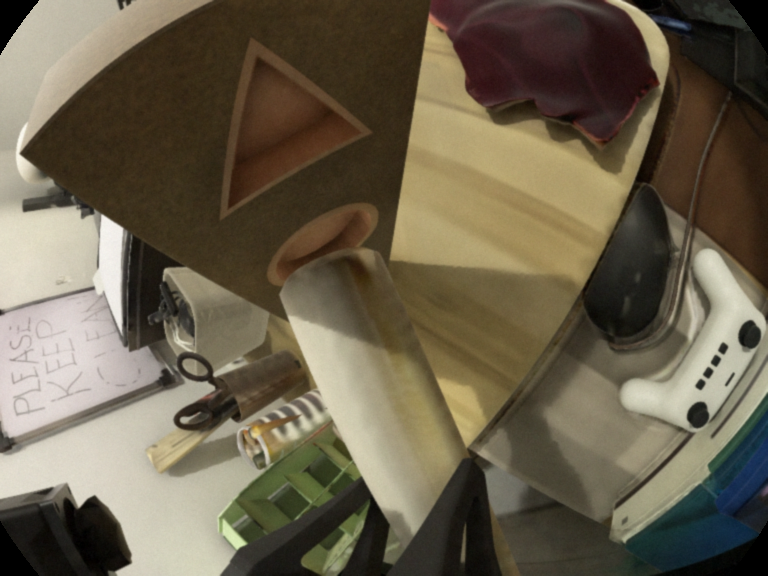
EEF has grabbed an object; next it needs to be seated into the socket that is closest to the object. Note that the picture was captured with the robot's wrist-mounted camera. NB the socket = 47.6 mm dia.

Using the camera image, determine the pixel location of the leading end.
(327, 267)
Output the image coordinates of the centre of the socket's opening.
(325, 247)
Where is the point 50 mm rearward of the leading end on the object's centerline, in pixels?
(376, 382)
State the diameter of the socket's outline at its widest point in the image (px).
111 px
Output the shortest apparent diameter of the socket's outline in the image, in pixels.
43 px
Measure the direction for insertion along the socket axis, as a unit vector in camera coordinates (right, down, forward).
[-0.57, -0.81, 0.18]
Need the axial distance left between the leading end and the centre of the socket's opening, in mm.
10 mm
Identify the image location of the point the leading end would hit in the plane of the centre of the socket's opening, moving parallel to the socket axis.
(314, 248)
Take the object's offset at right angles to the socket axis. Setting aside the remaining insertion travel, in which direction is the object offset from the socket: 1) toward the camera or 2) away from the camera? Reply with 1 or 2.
1
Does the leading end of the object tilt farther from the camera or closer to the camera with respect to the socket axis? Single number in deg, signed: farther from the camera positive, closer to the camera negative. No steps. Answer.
-4.9
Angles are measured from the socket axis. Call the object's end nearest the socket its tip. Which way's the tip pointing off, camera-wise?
Toward the camera.
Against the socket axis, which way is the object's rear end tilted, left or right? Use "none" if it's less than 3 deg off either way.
left
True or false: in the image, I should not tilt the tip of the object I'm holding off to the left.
False
